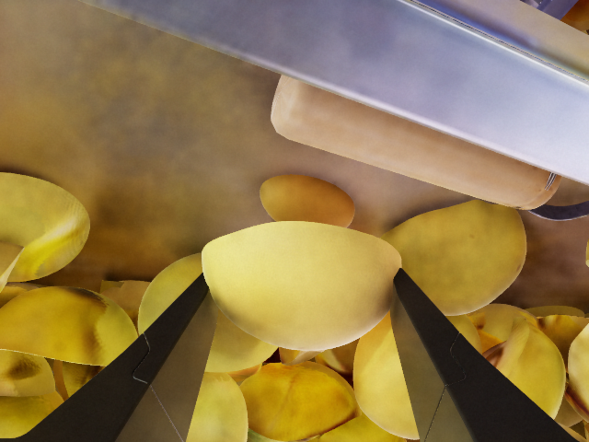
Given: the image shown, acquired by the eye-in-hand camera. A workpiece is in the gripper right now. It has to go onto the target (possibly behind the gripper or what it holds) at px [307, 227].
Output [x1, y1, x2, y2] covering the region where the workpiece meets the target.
[100, 100, 440, 440]
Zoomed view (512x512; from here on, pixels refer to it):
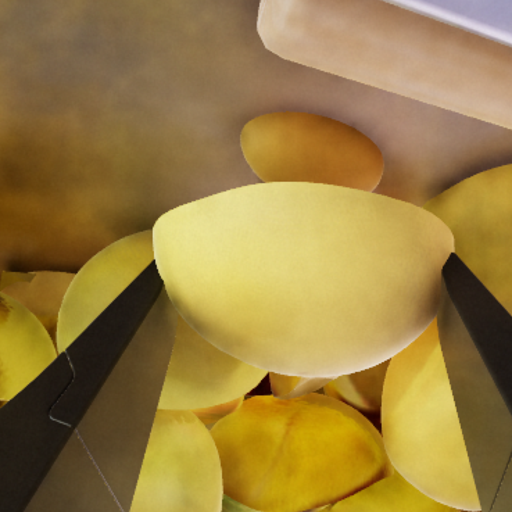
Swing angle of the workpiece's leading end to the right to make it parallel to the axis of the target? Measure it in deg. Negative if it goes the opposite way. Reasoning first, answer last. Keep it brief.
Leading end at (306, 244)
20 mm back along its center line: (308, 330)
If it were straight, that would be at (307, 325)
The difference has a component of 1.4 px to the right
At about 4.67 px/mm, that's 1.4 / 4.67 = 0.3 mm
Its back end leans asin(0.3 / 20) = 1° that way, so its leading end points to the left
Answer: 1
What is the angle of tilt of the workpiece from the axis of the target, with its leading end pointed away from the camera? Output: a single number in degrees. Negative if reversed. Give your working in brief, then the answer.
Leading end at (306, 244)
20 mm back along its center line: (308, 330)
If it were straight, that would be at (307, 325)
The difference has a component of 6.0 px further from the camera
At about 1.93 px/mm, that's 6.0 / 1.93 = 3.1 mm
Its back end leans asin(3.1 / 20) = 9° that way, so its leading end points nearer to the camera
Answer: -9
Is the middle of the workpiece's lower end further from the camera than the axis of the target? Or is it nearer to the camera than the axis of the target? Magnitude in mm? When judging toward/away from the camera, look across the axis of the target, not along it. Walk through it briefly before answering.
Leading end at (306, 244), target at (312, 192)
Gap along the axis ≈ 20.2 mm
Pushed straight on, it lands at (305, 173)
Its miss has a component of 18.9 px nearer to the camera
Scale that way ≈ 2.32 px/mm
Offset = 18.9 / 2.32 = 8.1 mm
Answer: 8.1 mm nearer
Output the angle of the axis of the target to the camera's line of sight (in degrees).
55
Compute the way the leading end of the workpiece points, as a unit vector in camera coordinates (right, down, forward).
[-0.01, -0.89, 0.45]
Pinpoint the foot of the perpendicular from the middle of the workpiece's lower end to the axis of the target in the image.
(313, 261)
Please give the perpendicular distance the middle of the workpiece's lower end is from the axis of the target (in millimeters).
8.3
